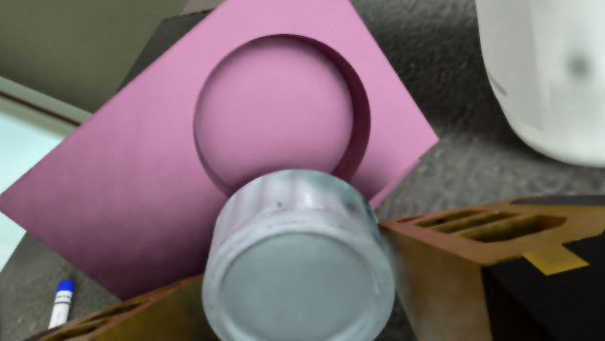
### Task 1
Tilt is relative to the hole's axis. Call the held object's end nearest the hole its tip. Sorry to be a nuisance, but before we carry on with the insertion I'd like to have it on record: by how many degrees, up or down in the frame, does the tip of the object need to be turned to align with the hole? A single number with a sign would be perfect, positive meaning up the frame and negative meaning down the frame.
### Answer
-5°
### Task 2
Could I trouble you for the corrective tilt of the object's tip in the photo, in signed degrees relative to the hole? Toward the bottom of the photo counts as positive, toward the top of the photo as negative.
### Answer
+5°
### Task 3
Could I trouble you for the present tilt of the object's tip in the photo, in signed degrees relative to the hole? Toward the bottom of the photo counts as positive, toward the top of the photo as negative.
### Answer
-5°
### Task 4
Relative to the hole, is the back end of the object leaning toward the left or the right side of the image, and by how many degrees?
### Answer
Toward the left side, 13 degrees
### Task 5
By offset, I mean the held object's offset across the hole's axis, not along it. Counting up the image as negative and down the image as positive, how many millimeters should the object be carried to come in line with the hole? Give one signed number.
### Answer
-31.0 mm
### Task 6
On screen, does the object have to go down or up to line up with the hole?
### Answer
Up
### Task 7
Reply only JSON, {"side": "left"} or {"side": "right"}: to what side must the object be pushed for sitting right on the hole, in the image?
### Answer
{"side": "left"}
